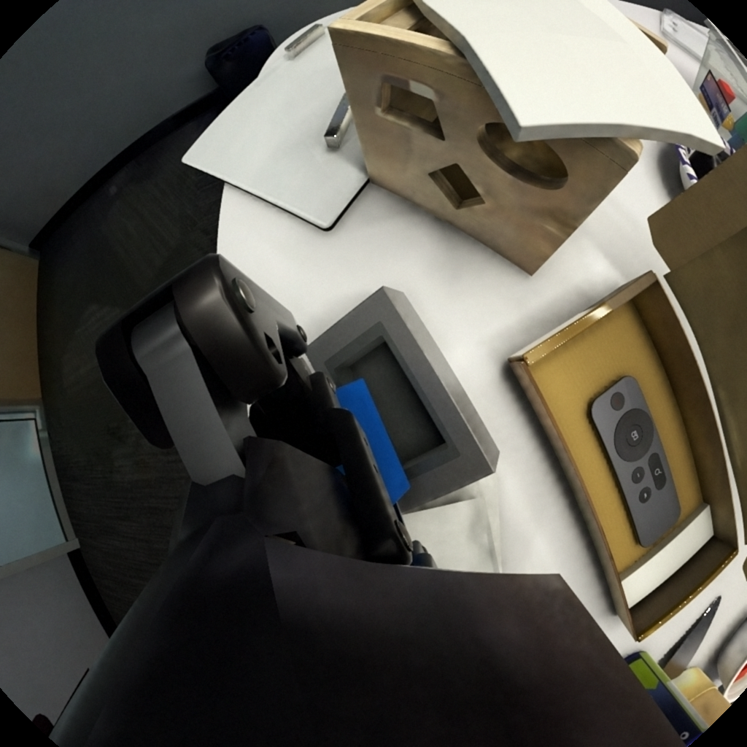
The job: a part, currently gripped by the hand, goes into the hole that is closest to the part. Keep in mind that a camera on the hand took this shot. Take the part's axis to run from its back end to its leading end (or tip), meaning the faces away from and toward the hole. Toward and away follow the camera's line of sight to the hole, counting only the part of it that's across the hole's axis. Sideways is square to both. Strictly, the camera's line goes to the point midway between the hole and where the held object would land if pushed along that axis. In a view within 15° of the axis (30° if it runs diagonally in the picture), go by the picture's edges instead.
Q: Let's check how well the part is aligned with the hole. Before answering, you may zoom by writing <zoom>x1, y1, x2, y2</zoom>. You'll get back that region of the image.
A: <zoom>220, 360, 560, 700</zoom>
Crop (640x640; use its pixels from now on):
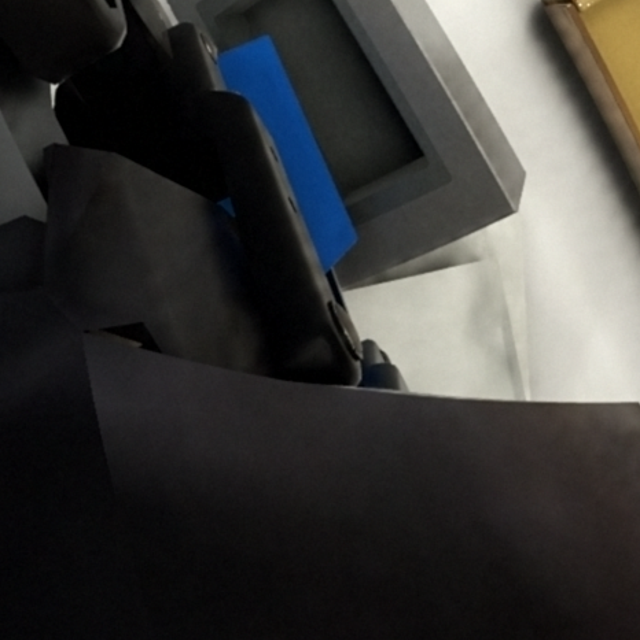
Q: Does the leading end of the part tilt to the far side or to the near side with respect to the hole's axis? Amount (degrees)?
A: near side, 11°
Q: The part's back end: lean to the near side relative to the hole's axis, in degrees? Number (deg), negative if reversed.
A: -11
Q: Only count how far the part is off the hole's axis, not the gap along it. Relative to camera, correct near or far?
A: Near
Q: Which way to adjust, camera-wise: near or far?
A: Near.
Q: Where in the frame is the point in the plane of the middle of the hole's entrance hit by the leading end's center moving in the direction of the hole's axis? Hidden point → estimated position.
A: (282, 145)
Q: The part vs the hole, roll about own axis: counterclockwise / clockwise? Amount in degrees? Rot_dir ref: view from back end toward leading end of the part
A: clockwise, 10°
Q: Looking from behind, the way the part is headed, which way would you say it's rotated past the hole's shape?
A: Clockwise.
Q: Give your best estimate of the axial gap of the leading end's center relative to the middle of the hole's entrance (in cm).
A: 0.5 cm
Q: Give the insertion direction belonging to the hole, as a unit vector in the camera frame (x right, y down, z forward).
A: [0.42, -0.11, 0.90]
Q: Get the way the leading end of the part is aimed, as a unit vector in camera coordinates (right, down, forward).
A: [0.53, -0.23, 0.81]
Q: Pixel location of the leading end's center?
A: (274, 150)
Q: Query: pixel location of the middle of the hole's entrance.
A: (316, 89)
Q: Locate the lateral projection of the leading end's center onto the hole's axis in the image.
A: (309, 92)
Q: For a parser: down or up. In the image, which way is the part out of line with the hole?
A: down
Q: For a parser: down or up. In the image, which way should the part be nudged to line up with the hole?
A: up
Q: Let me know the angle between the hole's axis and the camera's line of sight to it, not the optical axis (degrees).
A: 25°
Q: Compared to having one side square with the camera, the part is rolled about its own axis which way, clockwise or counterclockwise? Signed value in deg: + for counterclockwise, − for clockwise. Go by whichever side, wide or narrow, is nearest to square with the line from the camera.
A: -15
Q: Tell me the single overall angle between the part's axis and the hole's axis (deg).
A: 11°
